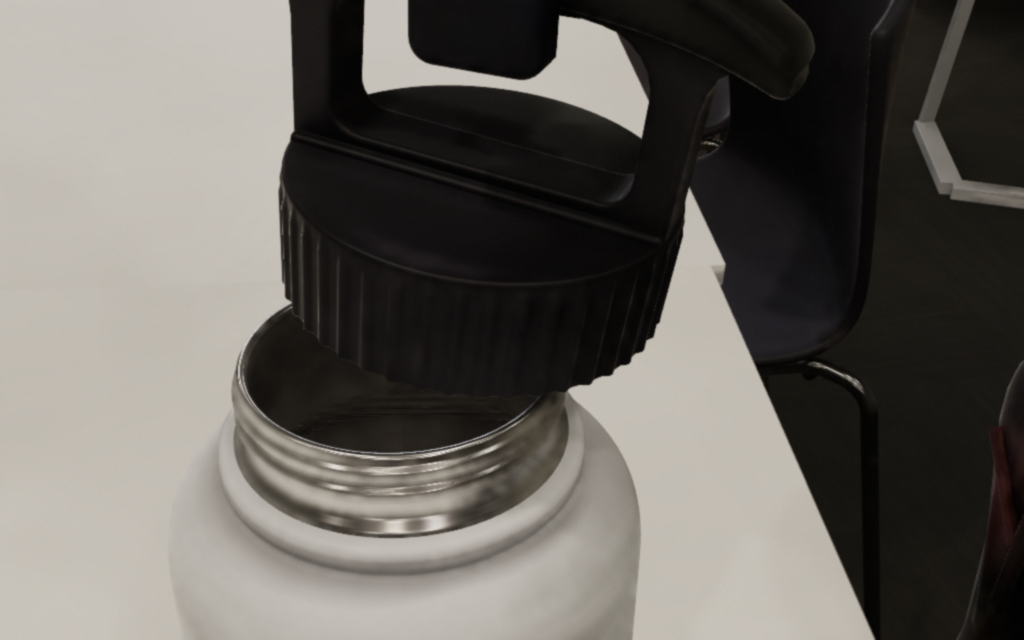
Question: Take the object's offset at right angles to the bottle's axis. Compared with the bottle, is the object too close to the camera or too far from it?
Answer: Too far
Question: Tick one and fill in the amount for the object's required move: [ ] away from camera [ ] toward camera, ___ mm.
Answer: Toward camera, 9.0 mm
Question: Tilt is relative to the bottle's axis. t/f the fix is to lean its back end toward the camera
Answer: false
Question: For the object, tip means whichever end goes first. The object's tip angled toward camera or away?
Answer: away
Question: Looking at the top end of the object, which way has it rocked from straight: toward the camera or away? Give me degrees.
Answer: Toward the camera, 3.1°
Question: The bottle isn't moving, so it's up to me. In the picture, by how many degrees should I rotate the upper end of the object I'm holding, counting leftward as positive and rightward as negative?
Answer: 5.7°
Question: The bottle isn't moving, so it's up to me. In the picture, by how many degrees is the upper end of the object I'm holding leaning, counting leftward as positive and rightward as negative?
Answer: -5.7°
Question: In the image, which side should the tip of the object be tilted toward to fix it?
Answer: Right
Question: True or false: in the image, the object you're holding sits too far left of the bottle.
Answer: False
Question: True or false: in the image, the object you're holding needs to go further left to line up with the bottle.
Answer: True
